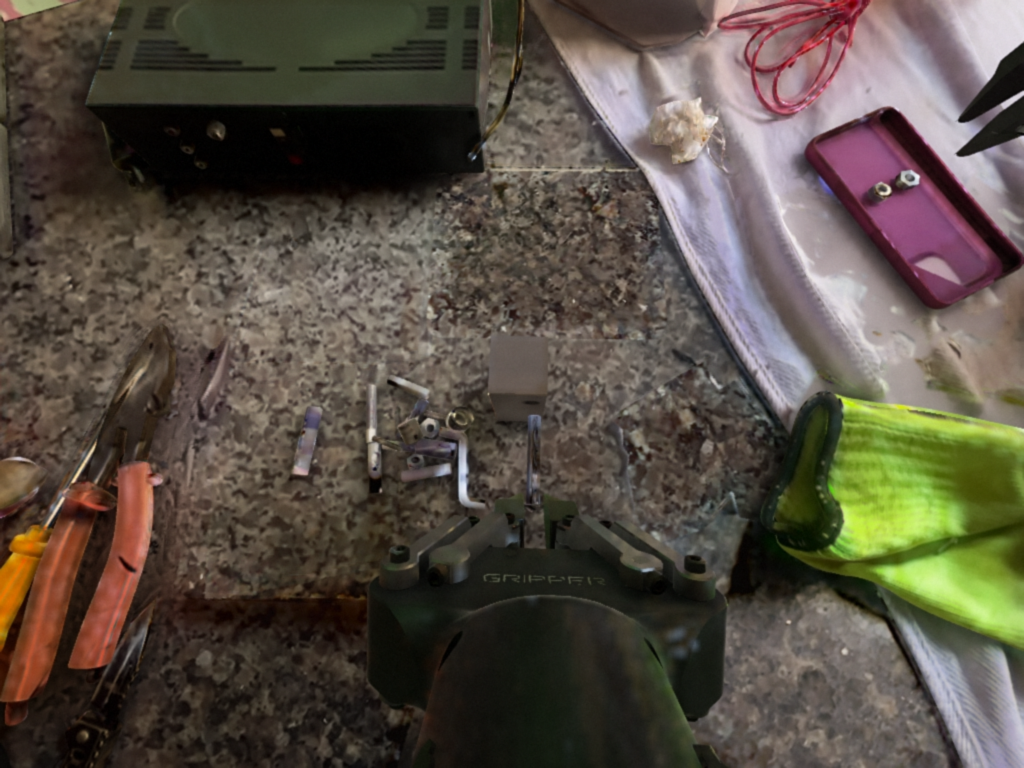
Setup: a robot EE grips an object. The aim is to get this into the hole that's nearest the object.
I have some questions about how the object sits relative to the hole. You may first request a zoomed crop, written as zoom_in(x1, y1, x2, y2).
zoom_in(490, 370, 590, 470)
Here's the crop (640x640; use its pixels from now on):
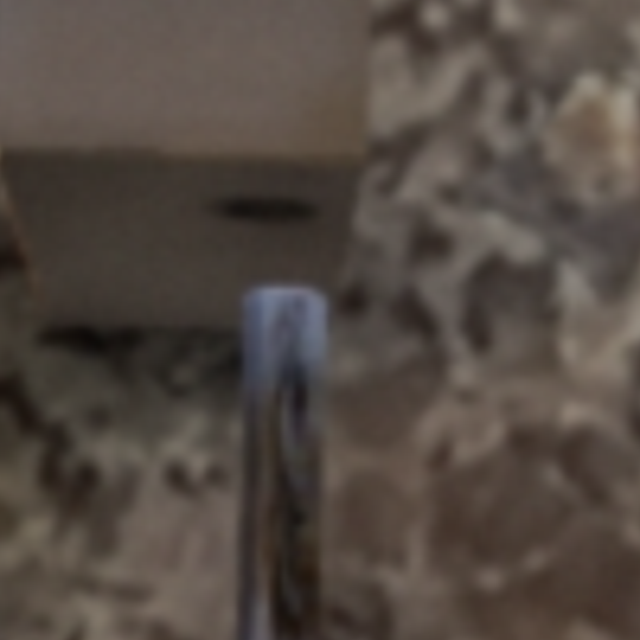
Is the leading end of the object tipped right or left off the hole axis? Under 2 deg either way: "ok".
ok
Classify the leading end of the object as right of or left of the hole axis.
right
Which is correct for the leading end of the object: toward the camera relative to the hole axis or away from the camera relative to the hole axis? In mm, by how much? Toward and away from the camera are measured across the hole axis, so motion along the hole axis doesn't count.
Hard to tell from this view: somewhere between 6.0 mm toward and 5.0 mm away. A closer look or another angle would help.
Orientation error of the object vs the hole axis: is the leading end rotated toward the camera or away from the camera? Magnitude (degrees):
0 deg
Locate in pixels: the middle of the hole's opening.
[262, 210]
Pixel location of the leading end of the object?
[285, 294]
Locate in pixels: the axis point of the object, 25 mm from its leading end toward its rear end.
[279, 589]
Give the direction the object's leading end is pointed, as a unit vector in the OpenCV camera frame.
[0.03, -0.97, 0.26]
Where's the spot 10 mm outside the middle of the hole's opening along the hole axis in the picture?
[259, 325]
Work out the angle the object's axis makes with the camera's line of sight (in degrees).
79 deg
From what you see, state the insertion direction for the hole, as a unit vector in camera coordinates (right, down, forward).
[0.04, -0.96, 0.27]
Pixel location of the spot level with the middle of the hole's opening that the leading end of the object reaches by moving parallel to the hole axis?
[287, 217]
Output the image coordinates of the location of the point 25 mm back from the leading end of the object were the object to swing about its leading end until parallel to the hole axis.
[277, 589]
